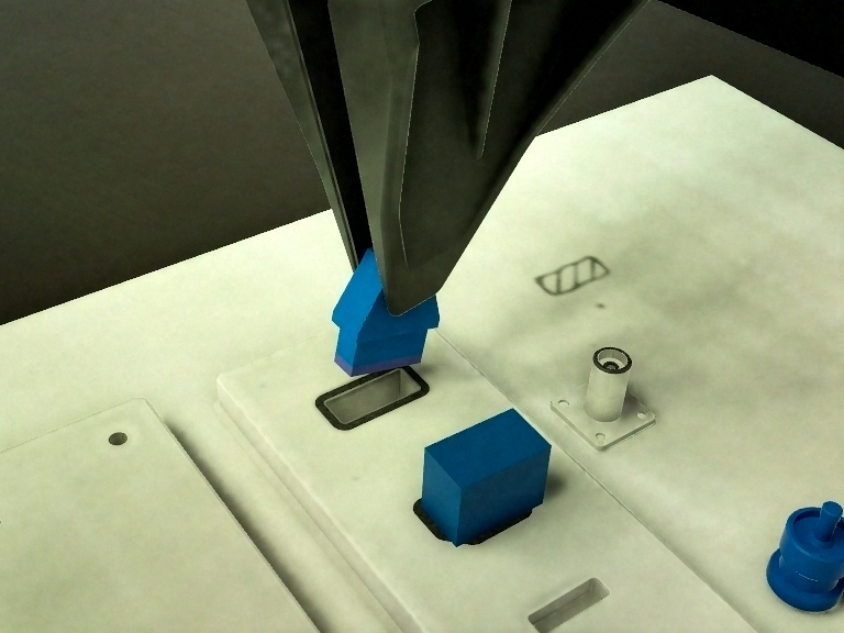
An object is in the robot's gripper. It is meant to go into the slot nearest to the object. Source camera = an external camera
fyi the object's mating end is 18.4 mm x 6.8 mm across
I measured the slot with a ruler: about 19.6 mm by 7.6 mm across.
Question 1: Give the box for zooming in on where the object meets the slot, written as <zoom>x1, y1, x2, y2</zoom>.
<zoom>290, 300, 490, 500</zoom>
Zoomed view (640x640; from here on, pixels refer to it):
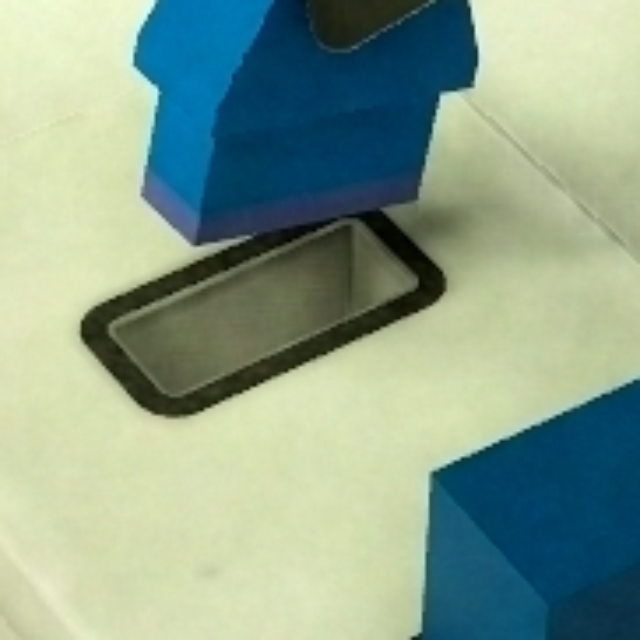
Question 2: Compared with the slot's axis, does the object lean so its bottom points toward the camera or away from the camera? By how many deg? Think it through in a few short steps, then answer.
If it were straight, the object would be seen about 48° from end-on
It's seen about 60° from end-on
Its rear end leans 60 - 48 = 12° away from the camera, so its bottom points toward the camera
Answer: 12° toward
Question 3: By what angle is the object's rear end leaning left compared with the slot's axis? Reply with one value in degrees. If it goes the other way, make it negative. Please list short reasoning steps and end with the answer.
Bottom at (280, 198)
10 mm back along its center line: (305, 69)
If it were straight, that would be at (283, 84)
The difference has a component of 22.5 px right
At about 15.27 px/mm, that's 22.5 / 15.27 = 1.5 mm
Its rear end leans asin(1.5 / 10) = 9° that way, so its bottom points left
Answer: -9
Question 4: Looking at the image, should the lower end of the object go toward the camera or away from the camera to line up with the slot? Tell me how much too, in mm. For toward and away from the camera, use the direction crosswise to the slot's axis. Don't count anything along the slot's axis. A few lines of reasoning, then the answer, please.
Bottom at (280, 198), slot at (264, 304)
Gap along the axis ≈ 6.4 mm
Pushed straight in, it lands at (279, 268)
Its miss has a component of 36.4 px away from the camera
Scale that way ≈ 10.15 px/mm
Offset = 36.4 / 10.15 = 3.6 mm
Answer: 3.6 mm toward
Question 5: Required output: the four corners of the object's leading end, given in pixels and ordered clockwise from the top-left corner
(139, 196), (362, 151), (418, 200), (193, 248)
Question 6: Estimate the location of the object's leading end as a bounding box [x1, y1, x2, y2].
[139, 151, 418, 248]
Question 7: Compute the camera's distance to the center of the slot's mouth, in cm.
25.3 cm
